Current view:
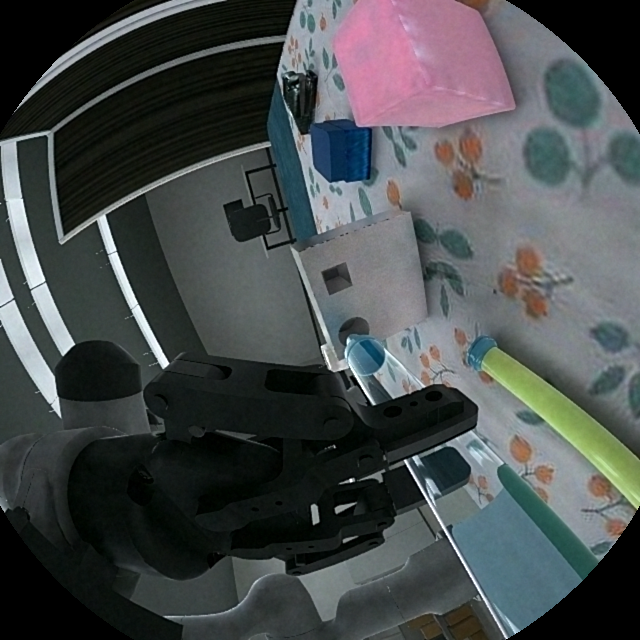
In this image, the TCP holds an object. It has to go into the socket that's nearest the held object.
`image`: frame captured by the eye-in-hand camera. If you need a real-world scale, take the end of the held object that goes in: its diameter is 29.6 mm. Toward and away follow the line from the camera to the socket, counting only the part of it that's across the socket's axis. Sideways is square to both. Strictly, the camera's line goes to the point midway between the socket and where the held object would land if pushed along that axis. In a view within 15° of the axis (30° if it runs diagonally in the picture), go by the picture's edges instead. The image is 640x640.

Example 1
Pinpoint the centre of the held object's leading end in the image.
(352, 340)

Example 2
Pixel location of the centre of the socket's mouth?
(354, 332)

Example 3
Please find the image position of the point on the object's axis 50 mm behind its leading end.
(368, 359)

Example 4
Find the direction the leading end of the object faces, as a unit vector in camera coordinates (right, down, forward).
[-0.12, -0.22, 0.97]

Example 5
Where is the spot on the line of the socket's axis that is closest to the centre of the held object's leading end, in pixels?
(355, 333)

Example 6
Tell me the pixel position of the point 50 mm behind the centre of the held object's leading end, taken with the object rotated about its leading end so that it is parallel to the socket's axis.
(377, 370)

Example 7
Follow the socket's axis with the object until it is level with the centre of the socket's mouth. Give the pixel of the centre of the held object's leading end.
(352, 339)

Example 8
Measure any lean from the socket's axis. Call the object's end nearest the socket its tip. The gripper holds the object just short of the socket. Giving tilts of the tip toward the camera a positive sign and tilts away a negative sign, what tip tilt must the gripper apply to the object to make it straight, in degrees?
+15°

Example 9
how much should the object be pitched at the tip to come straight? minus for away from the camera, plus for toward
+15°

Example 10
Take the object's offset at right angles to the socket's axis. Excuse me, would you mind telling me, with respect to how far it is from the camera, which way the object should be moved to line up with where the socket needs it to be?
Nearer the camera

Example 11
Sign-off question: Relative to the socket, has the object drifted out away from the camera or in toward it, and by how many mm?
Out away from the camera, 4.3 mm

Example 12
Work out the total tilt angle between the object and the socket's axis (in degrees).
15°
